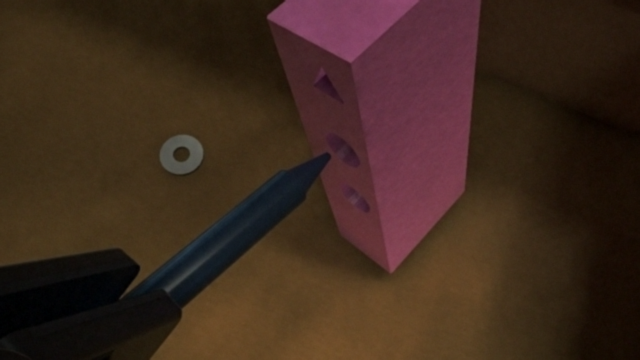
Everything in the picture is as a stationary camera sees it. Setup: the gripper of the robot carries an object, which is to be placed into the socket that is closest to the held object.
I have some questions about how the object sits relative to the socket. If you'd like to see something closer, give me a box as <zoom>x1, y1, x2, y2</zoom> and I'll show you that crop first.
<zoom>230, 70, 420, 260</zoom>
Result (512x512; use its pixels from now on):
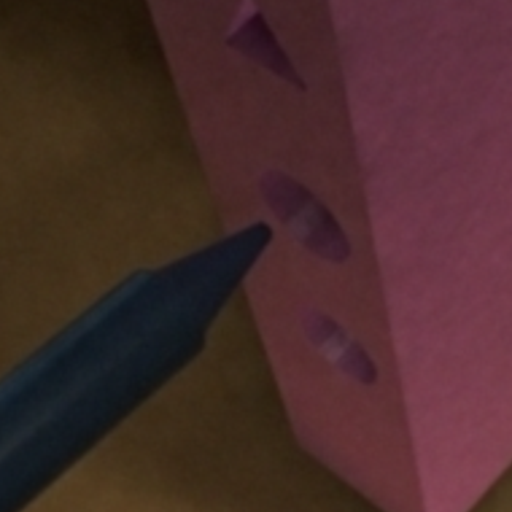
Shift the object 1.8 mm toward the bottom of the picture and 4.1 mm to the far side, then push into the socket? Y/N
No. Tilt the object's back end 3° toward the bottom of the picture and 13° to the far side, pivoting on its leading end. Then make that move, and slide it straight in.
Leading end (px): [266, 228]
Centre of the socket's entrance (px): [304, 217]
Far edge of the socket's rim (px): [288, 231]
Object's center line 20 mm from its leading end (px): [124, 348]
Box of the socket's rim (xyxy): [258, 169, 350, 263]
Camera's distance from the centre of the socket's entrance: 14.1 cm
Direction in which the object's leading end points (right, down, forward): [0.66, -0.57, 0.49]
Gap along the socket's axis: 5.3 mm
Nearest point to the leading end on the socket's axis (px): [269, 251]
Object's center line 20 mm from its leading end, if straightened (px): [122, 368]
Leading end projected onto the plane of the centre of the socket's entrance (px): [302, 194]
